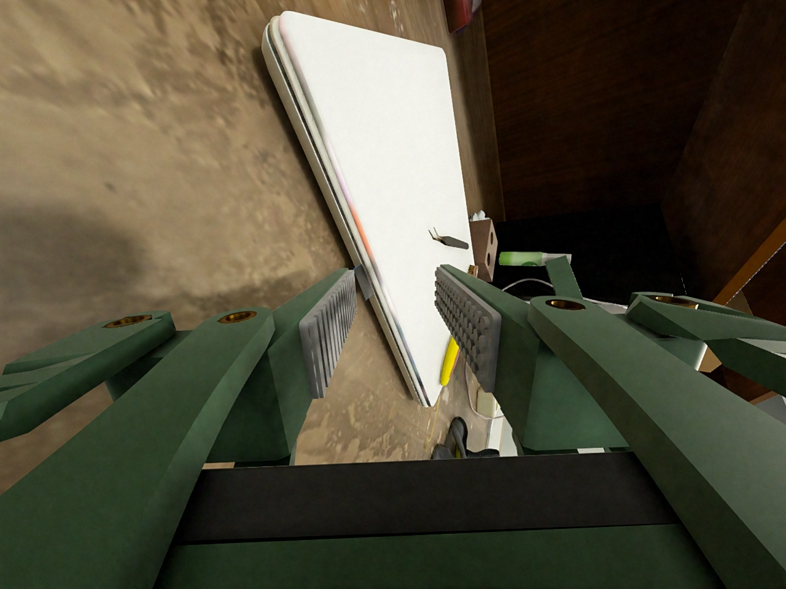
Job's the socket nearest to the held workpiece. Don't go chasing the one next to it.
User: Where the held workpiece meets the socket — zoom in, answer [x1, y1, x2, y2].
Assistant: [460, 200, 570, 310]
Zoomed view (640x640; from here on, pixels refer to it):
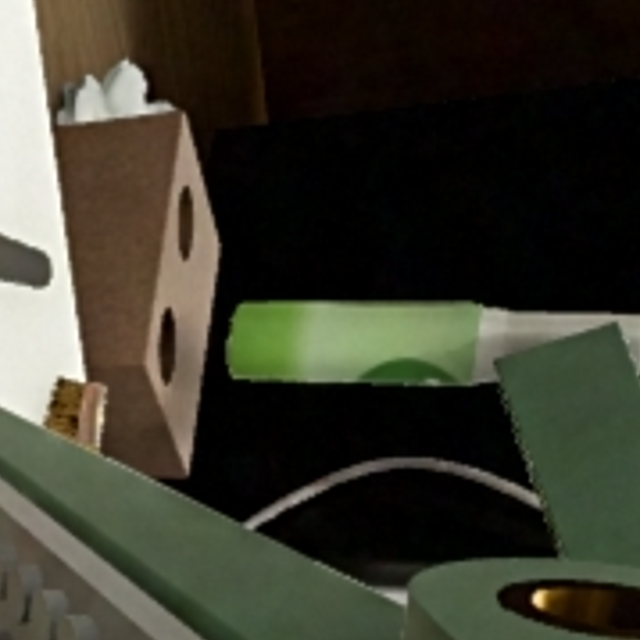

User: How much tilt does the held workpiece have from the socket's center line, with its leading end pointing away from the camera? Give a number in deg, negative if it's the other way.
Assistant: 1

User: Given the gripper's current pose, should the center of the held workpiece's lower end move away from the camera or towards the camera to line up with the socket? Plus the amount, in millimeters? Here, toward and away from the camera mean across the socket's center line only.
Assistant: Hard to tell from this view: probably between 2.0 mm away and 20.0 mm away. I'd look again from closer, or from another side.
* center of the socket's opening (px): (167, 346)
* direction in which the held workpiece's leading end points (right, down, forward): [-0.82, -0.11, 0.55]
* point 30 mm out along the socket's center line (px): (293, 341)
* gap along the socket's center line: 16.9 mm
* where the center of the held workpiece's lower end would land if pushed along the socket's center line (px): (164, 343)
